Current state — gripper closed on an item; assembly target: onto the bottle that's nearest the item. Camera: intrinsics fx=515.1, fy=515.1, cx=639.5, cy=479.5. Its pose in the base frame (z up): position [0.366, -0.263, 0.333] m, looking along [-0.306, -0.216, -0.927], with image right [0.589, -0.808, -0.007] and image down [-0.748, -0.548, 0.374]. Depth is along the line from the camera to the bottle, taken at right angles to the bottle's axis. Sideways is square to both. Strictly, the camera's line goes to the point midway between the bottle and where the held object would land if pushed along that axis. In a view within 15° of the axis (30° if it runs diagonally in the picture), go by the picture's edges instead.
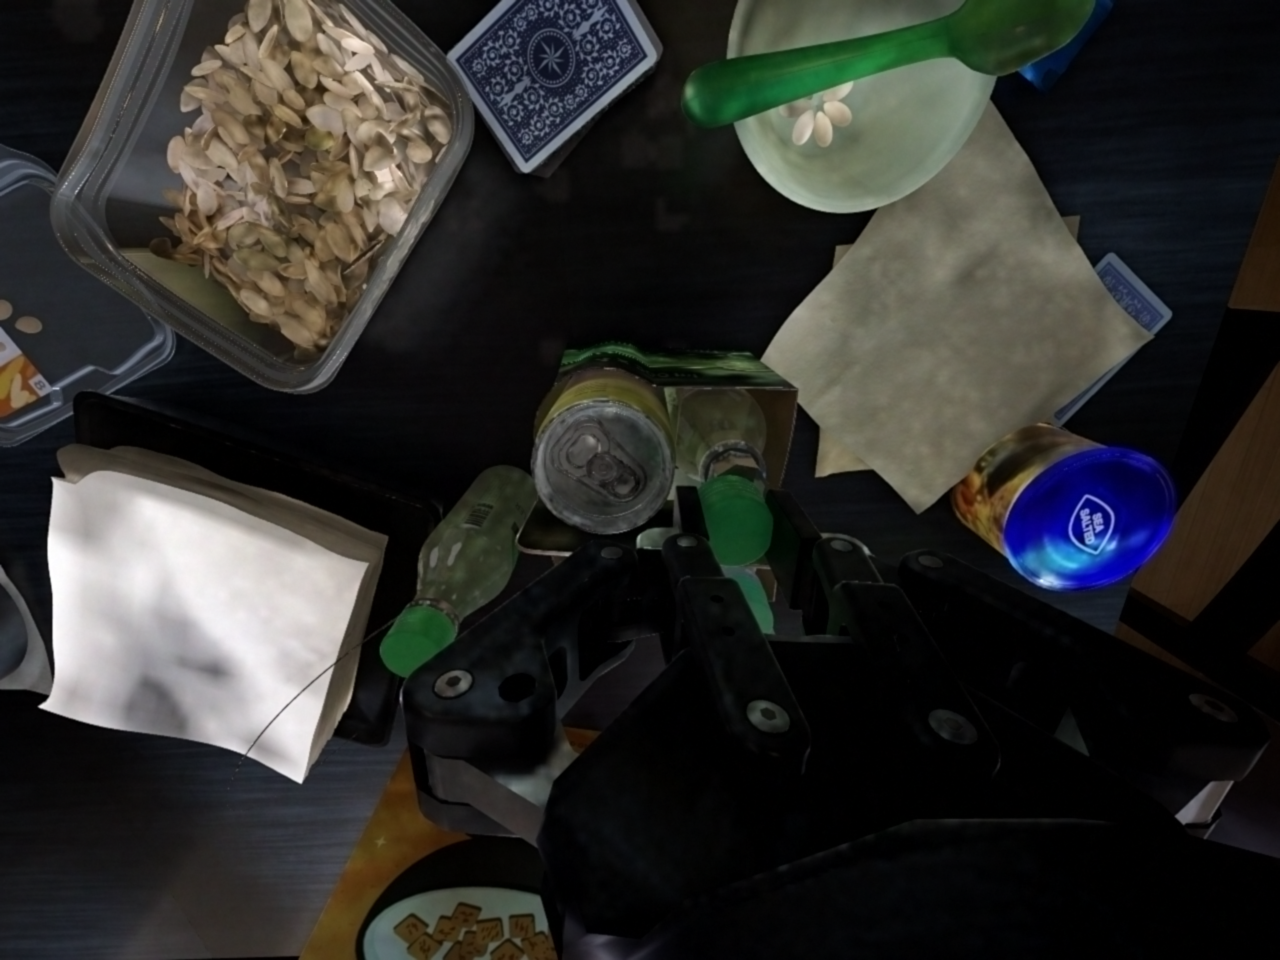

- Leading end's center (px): (725, 508)
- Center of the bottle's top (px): (740, 490)
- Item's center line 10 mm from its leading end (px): (730, 521)
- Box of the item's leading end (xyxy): [688, 473, 762, 541]
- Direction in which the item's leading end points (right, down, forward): [0.00, -0.38, 0.93]
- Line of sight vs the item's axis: 27 deg
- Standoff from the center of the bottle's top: 0.010 m
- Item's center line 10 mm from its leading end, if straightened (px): (730, 521)
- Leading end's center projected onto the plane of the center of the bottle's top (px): (721, 497)

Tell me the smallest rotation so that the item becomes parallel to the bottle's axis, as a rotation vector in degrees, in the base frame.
[0, 0, 0]

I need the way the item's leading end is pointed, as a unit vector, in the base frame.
[0.00, 0.01, -1.00]

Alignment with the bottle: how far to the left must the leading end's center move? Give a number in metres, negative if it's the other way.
-0.007

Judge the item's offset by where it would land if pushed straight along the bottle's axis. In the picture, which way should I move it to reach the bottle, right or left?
right

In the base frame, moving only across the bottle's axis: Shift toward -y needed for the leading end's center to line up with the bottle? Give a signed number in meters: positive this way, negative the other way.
0.004
